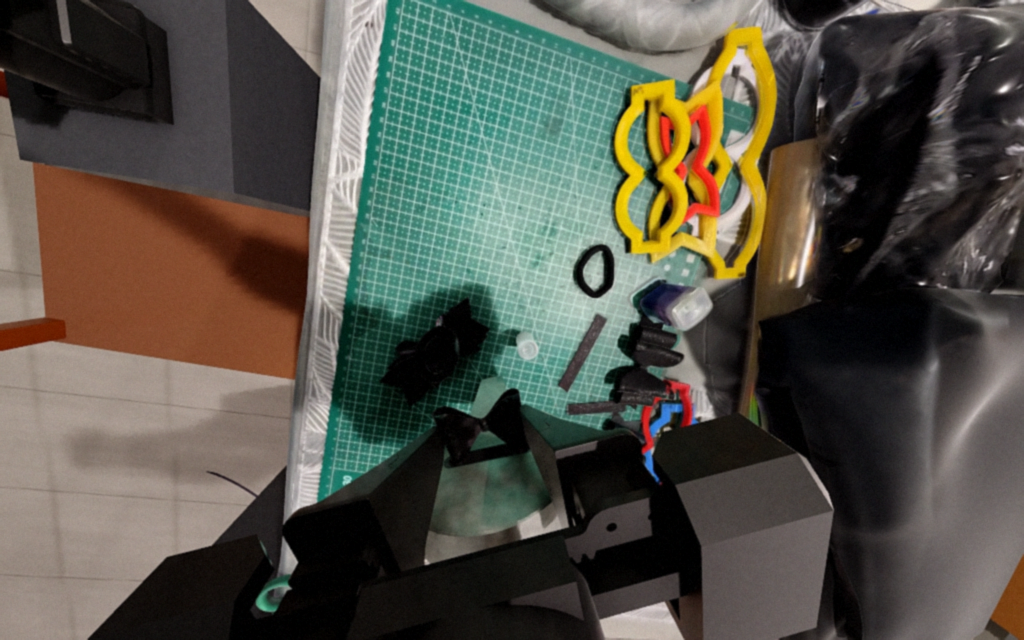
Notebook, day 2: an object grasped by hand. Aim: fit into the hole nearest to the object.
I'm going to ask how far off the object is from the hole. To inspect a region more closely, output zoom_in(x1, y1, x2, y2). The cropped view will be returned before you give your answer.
zoom_in(390, 350, 550, 510)
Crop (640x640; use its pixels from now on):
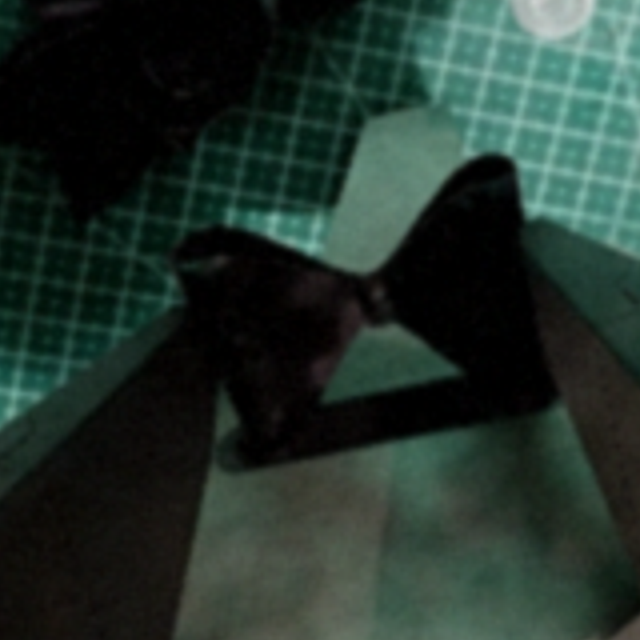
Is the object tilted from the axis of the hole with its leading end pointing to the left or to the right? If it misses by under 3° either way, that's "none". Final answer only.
none
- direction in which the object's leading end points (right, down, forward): [0.20, 0.93, 0.30]
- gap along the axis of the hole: 1.5 mm
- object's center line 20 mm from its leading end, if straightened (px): (367, 283)
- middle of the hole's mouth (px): (400, 414)
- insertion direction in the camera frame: [0.19, 0.95, 0.23]
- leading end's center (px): (398, 405)
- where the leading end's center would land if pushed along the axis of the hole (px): (400, 414)
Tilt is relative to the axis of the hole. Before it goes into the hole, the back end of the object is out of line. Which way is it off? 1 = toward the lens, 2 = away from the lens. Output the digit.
1
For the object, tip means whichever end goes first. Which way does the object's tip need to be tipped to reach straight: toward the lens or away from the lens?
Toward the lens, by 4°.
